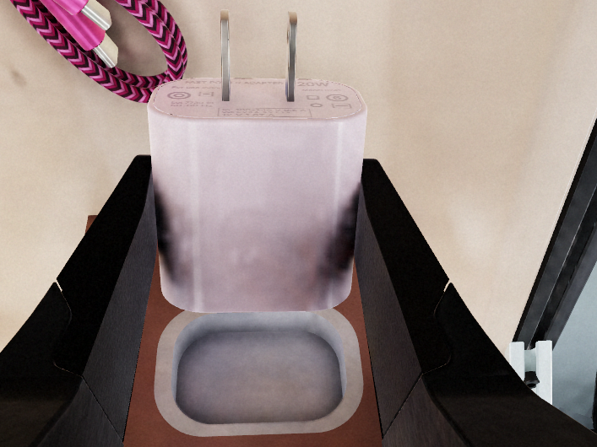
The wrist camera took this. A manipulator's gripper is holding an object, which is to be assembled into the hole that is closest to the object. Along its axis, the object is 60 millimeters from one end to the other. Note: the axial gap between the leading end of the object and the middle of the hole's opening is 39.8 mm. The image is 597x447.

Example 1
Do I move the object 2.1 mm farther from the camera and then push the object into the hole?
Not yet. That move goes the wrong way. Swing the object's tail end 23° closer to the camera, pivoting on its leading end. Shift the object 2.1 mm closer to the camera. Then guide it straight in.
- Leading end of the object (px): (256, 277)
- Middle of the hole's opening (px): (259, 364)
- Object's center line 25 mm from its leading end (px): (257, 179)
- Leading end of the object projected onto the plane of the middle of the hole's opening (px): (257, 357)
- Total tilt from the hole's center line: 23°
